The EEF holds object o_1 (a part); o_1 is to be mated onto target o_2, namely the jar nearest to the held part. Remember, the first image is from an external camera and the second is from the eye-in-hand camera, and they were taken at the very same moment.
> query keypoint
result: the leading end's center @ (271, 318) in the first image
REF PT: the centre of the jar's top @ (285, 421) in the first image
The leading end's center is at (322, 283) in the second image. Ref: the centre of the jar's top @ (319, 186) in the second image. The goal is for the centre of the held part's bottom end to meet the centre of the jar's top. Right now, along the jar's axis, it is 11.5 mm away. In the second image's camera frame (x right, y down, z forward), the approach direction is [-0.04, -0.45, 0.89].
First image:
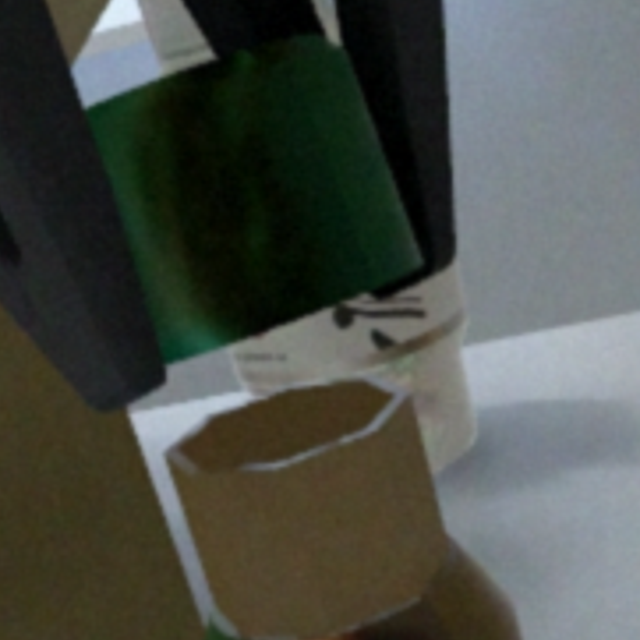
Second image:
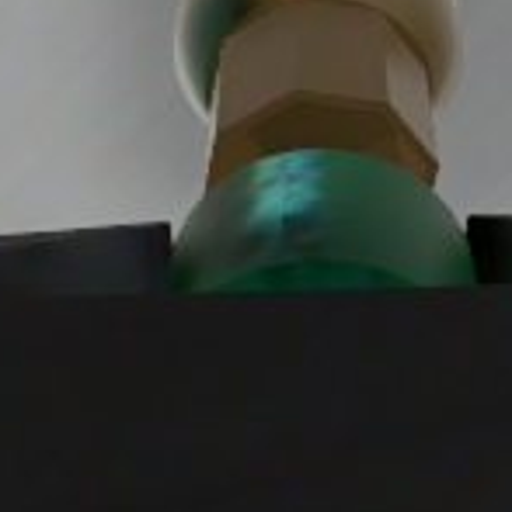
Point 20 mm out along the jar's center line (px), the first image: (228, 233)
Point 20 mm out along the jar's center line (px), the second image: (322, 315)
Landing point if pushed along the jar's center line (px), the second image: (320, 212)
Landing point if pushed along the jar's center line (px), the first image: (303, 425)

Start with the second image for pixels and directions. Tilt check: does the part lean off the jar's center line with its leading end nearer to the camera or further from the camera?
Further

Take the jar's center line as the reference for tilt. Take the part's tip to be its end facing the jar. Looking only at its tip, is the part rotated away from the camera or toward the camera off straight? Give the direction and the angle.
Away from the camera, 10°

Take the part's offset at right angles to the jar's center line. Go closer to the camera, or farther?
Closer.

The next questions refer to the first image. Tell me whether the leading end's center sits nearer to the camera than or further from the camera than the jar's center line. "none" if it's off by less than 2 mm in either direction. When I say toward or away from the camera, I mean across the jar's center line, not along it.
Nearer

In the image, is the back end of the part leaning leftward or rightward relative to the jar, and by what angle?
Leftward, 4°

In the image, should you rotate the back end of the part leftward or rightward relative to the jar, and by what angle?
Rightward, 4°
